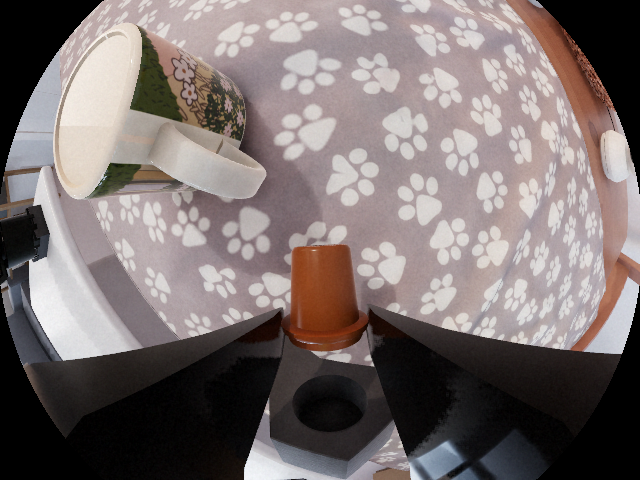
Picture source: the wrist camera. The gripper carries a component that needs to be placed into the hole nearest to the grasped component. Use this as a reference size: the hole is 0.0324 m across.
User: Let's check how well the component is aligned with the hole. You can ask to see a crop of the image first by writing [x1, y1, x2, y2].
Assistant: [150, 140, 490, 480]
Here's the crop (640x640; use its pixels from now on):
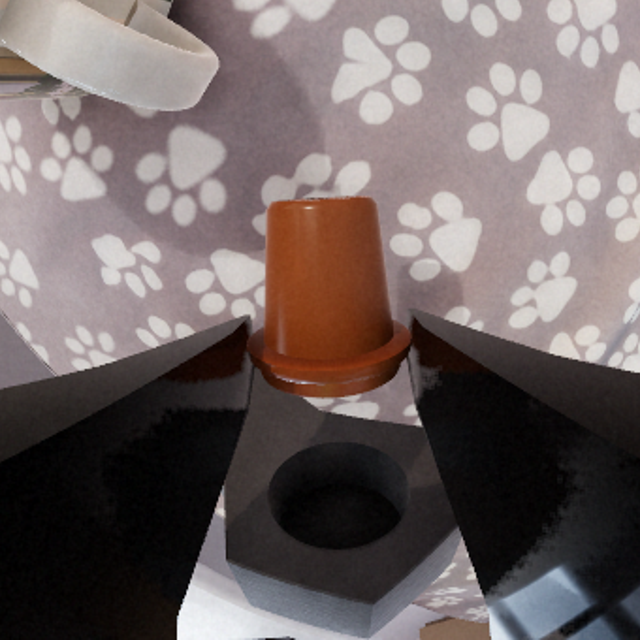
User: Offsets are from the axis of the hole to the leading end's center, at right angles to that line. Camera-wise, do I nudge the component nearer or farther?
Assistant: nearer
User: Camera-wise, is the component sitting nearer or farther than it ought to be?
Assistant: farther
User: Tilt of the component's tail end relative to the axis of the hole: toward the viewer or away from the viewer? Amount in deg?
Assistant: away, 14.4 degrees
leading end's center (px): [330, 368]
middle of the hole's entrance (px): [338, 490]
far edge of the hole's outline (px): [336, 441]
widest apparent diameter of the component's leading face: 140 px
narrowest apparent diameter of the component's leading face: 56 px
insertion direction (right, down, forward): [0.05, 0.97, 0.24]
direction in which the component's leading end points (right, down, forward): [0.05, 1.00, -0.01]
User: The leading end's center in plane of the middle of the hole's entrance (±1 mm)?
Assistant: no
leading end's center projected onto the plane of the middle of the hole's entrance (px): [336, 474]
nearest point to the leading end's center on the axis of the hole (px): [333, 384]
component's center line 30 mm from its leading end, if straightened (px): [323, 219]
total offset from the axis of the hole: 5 mm
